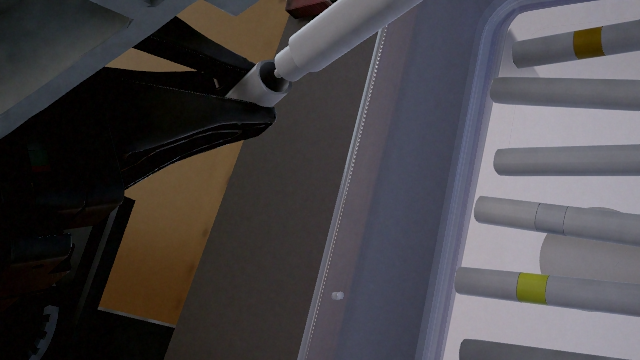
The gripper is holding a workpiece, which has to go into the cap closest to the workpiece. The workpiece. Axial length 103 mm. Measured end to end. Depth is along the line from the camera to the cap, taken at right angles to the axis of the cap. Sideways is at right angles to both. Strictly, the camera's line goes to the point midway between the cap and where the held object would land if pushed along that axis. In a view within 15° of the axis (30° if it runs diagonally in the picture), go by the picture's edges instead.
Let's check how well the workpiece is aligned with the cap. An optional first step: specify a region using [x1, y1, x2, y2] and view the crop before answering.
[250, 0, 380, 130]
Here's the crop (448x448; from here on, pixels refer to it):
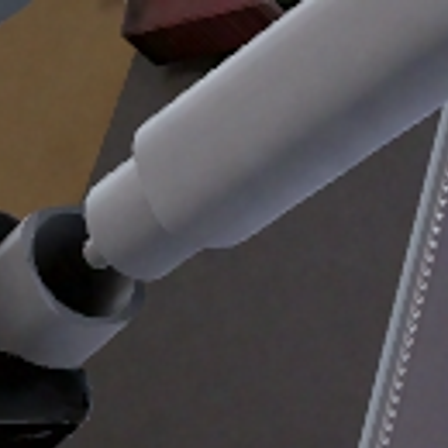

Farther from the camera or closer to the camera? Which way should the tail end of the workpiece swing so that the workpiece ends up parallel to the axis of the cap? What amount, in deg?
Closer, 3 degrees

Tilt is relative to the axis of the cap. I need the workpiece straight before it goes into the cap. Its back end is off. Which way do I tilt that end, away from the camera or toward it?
Toward the camera.

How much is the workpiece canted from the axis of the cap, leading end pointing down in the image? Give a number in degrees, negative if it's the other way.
-5

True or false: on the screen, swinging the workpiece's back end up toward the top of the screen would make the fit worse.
False

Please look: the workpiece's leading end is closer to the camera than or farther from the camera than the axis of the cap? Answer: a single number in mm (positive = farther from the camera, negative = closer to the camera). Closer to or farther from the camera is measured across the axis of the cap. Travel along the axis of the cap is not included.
0

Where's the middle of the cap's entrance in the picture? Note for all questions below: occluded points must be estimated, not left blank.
[83, 265]

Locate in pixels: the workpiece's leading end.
[90, 258]

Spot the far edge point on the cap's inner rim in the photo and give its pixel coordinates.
[115, 236]

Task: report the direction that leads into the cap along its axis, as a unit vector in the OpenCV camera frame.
[-0.55, 0.35, 0.76]

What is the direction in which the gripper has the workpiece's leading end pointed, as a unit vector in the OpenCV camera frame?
[-0.63, 0.32, 0.70]

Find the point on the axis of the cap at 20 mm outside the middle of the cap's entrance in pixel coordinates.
[197, 158]

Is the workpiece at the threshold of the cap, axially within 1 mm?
Yes

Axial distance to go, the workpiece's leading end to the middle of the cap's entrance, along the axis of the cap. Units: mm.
1 mm

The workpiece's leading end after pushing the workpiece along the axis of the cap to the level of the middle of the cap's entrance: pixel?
[85, 262]

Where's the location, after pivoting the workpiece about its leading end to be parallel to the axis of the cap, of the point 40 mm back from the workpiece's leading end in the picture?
[337, 27]
